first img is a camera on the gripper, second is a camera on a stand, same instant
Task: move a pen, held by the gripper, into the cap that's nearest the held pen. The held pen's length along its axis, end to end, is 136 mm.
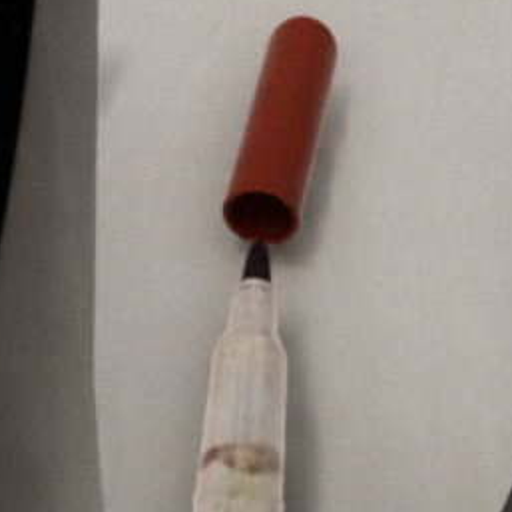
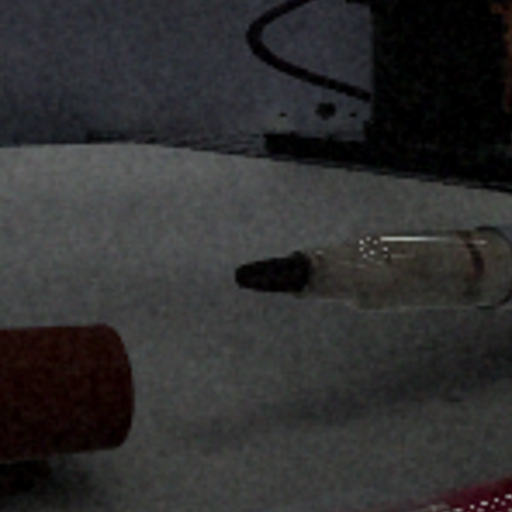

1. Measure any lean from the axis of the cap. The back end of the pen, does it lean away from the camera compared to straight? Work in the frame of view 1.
Yes
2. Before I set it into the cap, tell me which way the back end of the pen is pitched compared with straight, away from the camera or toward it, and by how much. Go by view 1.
Away from the camera by 2.4°
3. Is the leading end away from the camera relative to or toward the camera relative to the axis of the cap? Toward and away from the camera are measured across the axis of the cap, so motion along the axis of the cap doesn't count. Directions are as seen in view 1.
toward
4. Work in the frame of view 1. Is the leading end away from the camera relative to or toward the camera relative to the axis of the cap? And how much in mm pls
toward, 8.9 mm
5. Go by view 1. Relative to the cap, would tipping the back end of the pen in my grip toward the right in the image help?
No
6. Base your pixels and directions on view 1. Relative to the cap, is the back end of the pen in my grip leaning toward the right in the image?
Yes
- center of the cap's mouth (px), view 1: (260, 218)
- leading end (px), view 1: (259, 241)
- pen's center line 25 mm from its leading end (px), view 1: (243, 431)
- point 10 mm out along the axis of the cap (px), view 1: (246, 272)
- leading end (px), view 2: (236, 276)
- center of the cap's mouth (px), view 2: (111, 386)
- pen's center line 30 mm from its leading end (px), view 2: (451, 269)
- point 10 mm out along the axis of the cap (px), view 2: (214, 375)
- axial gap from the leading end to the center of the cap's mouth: 12.4 mm
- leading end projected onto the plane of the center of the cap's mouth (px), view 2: (108, 284)
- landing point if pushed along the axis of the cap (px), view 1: (276, 174)
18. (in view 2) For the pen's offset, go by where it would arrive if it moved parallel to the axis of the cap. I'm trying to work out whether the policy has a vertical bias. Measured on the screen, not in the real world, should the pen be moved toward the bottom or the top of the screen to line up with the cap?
Bottom
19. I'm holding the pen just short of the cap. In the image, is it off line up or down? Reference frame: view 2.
up
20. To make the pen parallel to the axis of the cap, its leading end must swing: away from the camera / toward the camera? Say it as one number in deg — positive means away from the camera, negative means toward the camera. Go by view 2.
7.5
